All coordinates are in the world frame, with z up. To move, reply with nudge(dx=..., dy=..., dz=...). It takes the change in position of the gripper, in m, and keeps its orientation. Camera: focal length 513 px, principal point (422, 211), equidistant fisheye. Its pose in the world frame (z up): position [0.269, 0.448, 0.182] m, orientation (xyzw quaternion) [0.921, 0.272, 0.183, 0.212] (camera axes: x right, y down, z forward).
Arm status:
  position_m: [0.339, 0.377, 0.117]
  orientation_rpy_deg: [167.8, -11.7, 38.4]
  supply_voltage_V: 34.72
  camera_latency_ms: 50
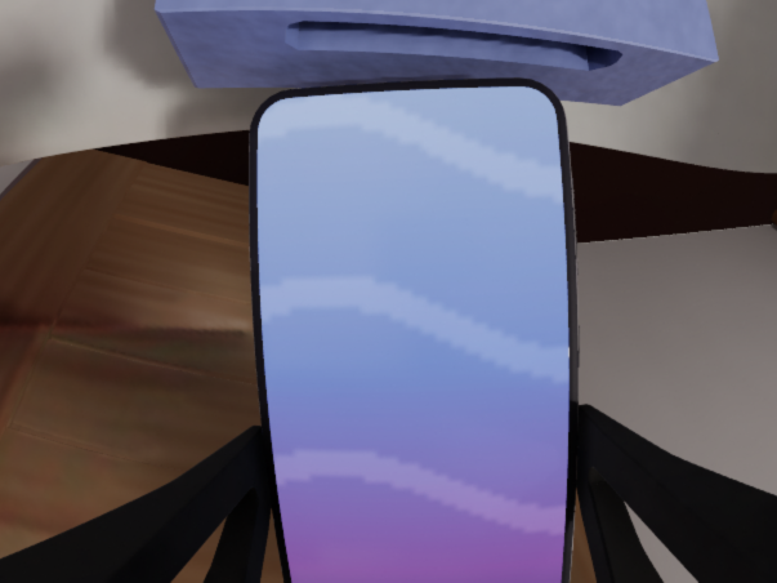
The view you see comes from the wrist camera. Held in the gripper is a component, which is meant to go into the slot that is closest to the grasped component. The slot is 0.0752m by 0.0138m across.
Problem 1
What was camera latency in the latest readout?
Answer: 50 ms

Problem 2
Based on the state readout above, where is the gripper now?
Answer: [0.339, 0.377, 0.117]

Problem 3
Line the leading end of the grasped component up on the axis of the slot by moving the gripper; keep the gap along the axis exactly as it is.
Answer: nudge(dx=0.007, dy=0.011, dz=0.009)
